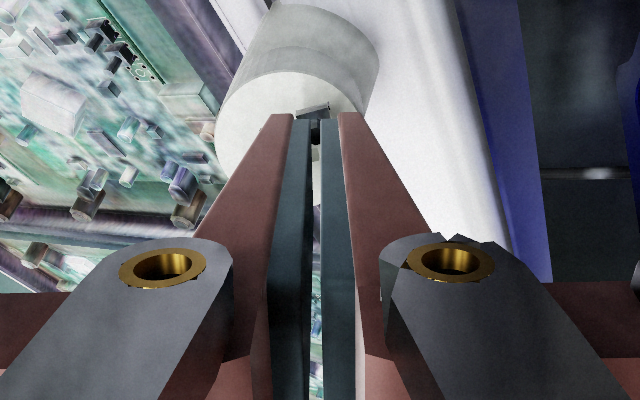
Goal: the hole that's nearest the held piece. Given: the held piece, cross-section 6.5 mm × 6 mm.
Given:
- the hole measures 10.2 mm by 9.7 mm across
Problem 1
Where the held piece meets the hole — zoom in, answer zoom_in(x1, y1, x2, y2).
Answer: zoom_in(220, 30, 410, 220)
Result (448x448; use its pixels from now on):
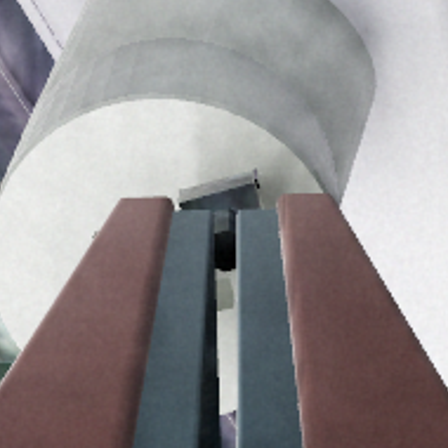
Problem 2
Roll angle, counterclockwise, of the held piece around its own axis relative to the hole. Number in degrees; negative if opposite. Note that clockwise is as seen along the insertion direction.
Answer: 1.4
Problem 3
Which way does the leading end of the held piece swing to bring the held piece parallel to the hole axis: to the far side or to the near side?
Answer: Near side
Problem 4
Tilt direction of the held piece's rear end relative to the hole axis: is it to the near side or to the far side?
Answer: Near side
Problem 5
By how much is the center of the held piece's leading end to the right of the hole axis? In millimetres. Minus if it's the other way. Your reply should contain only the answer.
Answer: 4.5
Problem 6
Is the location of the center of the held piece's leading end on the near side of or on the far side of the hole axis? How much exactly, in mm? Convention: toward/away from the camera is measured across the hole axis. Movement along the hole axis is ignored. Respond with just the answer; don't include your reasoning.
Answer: 6.9 mm to the near side
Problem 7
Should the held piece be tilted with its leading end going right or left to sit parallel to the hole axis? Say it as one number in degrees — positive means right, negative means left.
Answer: 0.5
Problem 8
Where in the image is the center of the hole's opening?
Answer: (165, 270)
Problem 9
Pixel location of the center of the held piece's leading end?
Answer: (226, 209)
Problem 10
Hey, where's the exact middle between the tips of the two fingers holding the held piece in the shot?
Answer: (228, 338)
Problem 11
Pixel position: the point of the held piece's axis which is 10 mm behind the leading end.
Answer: (226, 248)
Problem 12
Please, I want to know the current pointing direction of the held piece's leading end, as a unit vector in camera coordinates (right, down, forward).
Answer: [0.00, -0.41, 0.91]
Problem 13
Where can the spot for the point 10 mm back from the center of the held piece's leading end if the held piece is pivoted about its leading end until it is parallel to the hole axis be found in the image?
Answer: (223, 262)
